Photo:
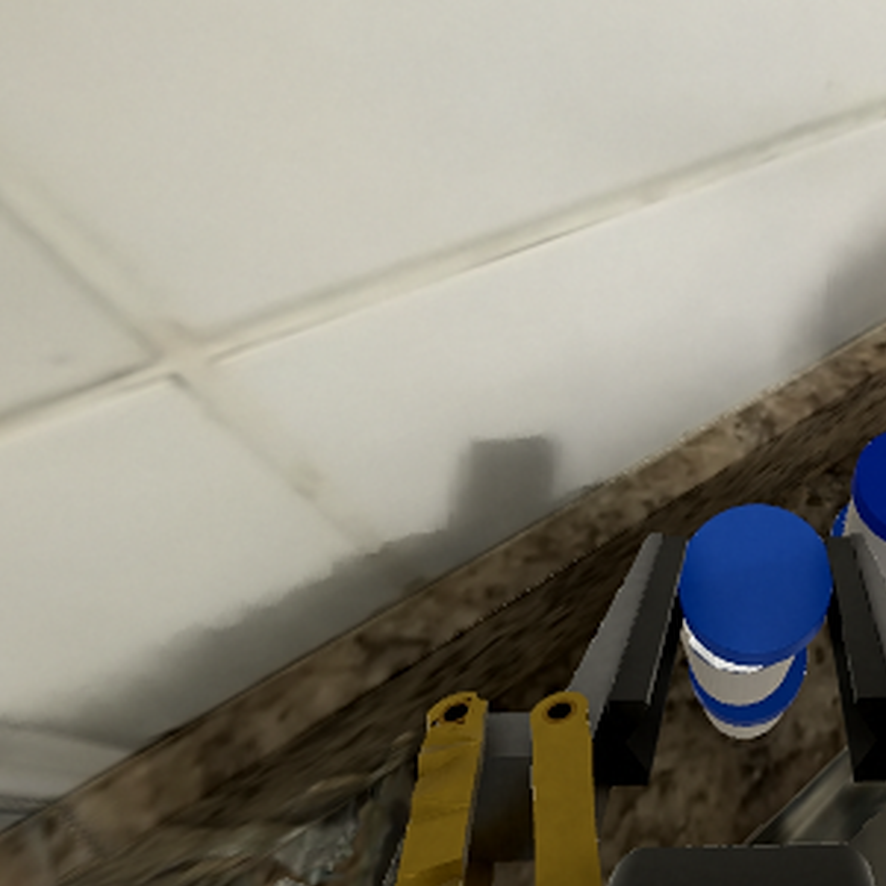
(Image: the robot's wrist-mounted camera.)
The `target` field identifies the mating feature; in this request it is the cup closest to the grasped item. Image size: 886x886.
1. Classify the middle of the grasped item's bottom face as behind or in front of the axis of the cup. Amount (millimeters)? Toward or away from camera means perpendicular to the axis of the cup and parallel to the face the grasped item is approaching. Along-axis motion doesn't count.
0.6 mm behind
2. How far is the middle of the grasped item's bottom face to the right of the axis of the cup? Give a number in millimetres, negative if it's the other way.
3.4
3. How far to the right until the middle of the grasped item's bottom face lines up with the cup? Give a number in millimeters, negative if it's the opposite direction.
-3.4
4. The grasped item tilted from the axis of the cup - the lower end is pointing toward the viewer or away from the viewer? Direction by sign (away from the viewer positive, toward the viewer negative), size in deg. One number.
-3
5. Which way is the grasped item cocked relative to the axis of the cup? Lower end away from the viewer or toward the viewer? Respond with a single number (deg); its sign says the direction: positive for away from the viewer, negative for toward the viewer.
-3
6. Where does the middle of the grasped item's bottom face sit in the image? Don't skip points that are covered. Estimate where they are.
(755, 586)
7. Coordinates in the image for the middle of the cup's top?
(743, 598)
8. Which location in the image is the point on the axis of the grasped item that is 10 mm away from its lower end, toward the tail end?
(756, 572)
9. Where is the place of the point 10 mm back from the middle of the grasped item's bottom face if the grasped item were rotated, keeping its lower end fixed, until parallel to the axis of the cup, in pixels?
(756, 574)
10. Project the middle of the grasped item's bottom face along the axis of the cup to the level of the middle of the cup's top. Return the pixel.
(754, 597)
